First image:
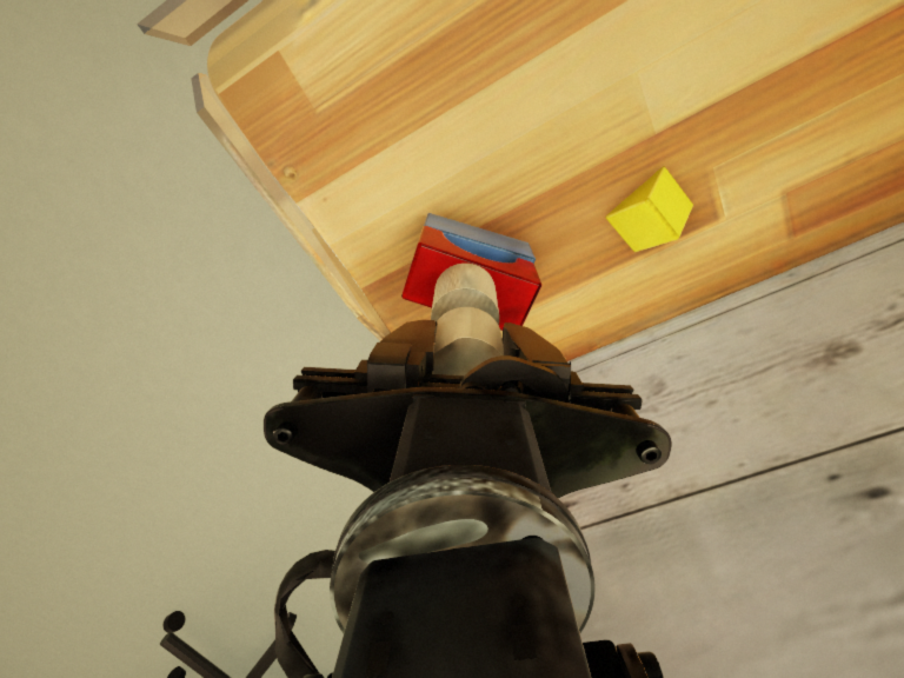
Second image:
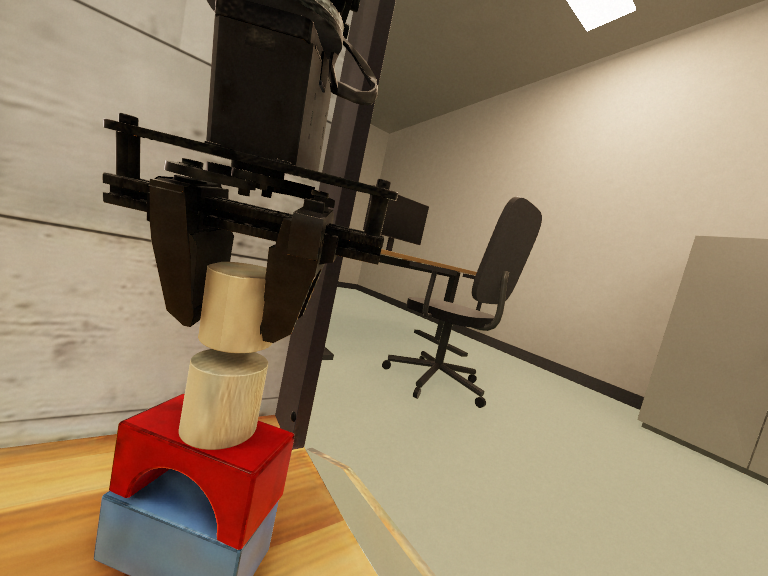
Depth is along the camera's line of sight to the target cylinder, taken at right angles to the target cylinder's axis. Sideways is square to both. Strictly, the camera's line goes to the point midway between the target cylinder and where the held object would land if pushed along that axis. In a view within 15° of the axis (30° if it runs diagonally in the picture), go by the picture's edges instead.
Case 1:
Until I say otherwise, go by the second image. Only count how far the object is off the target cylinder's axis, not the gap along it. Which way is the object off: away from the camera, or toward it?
away
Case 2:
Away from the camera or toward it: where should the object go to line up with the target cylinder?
Toward it
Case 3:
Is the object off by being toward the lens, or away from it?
Away from the lens, 4.9 mm.
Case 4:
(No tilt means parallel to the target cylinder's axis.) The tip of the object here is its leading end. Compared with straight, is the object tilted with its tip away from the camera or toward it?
It's tilted with its tip away from the camera.
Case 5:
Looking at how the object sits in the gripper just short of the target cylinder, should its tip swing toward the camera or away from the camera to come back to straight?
Its tip should swing 5° toward the camera.
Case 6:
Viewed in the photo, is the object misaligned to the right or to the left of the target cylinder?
Right
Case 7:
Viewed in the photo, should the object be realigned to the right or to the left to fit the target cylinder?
Left
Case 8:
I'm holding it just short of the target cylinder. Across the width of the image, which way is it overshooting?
To the right.
